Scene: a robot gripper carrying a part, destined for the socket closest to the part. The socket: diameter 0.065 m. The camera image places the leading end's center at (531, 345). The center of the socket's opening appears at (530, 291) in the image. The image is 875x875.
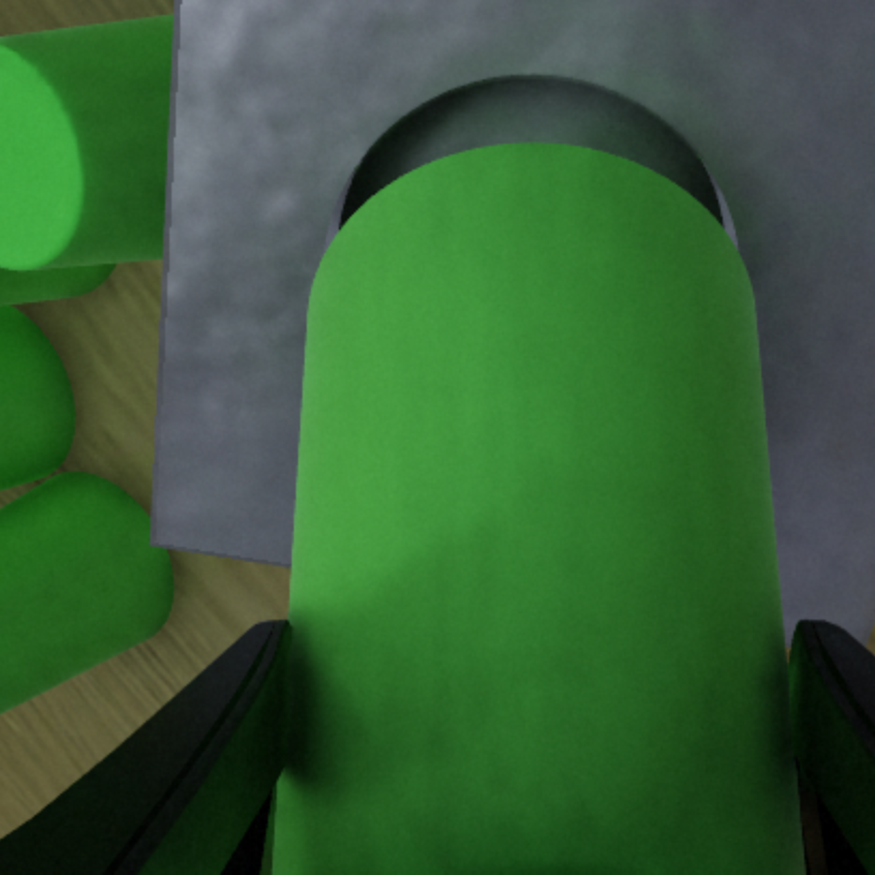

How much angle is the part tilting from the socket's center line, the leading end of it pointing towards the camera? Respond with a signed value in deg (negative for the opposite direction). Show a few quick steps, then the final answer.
If it were straight, the part would be seen about 21° from end-on
It's seen about 38° from end-on
Its back end leans 38 - 21 = 17° away from the camera, so its leading end points towards the camera
Final answer: 17

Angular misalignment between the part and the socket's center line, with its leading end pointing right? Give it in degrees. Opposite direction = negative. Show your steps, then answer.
Leading end at (531, 345)
50 mm back along its center line: (535, 642)
If it were straight, that would be at (529, 529)
The difference has a component of 6.6 px right
At about 10.09 px/mm, that's 6.6 / 10.09 = 0.7 mm
Its back end leans asin(0.7 / 50) = 1° that way, so its leading end points left
Final answer: -1

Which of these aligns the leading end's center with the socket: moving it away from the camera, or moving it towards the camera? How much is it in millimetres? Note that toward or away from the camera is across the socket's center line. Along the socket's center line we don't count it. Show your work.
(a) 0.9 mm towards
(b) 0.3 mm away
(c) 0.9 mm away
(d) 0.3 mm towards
Leading end at (531, 345), socket at (530, 291)
Gap along the axis ≈ 21.8 mm
Pushed straight in, it lands at (531, 296)
Its miss has a component of 5.8 px away from the camera
Scale that way ≈ 6.12 px/mm
Offset = 5.8 / 6.12 = 0.9 mm
Final answer: a
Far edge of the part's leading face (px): (529, 500)
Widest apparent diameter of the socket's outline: 417 px
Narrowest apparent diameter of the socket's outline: 398 px
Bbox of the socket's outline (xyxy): [323, 75, 740, 475]
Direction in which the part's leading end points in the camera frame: [0.00, -0.66, 0.75]
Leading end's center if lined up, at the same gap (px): (530, 339)
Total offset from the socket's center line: 1.0 mm
